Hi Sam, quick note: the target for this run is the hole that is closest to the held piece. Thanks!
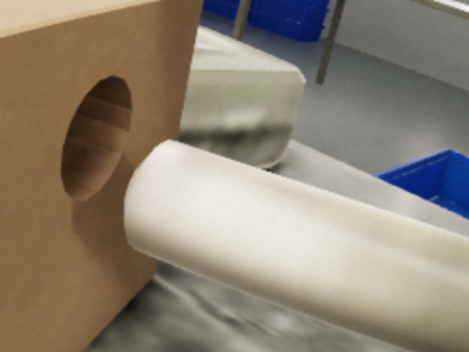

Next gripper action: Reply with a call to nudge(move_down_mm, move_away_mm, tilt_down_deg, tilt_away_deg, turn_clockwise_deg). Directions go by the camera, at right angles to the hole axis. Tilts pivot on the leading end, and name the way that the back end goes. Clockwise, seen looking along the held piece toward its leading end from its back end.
nudge(-4.0, 0.9, 0, 4, 0)
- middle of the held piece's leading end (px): (142, 189)
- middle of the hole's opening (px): (98, 139)
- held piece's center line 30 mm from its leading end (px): (380, 275)
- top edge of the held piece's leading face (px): (159, 141)
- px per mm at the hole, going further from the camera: 3.5
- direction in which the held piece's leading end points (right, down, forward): [-0.92, -0.30, 0.24]
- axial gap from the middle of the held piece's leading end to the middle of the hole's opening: 8 mm
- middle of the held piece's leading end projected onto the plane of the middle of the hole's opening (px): (84, 167)
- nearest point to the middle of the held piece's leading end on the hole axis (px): (156, 160)
